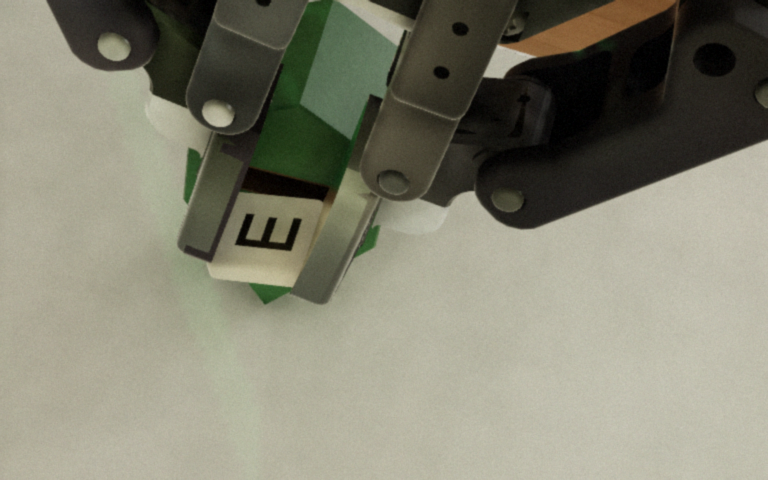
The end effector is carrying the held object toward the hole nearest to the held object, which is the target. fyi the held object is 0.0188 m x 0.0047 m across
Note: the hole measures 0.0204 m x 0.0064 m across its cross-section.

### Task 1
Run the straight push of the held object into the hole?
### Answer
Not yet. Twist the held object 15° clockwise, as seen from its back end. Then slide it straight in.
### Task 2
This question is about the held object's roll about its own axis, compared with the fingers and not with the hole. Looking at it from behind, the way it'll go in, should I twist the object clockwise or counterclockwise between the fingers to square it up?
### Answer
clockwise
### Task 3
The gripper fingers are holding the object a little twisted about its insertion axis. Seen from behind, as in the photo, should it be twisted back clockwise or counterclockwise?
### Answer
Clockwise
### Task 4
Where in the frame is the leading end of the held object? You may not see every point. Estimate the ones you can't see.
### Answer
(280, 201)
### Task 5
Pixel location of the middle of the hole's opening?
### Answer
(284, 187)
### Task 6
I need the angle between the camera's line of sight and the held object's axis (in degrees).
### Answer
51
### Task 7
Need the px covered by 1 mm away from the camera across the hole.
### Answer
3.4
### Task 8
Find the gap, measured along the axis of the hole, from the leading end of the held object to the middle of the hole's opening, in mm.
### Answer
3.9
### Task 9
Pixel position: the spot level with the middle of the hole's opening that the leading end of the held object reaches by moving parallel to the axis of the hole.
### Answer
(285, 187)
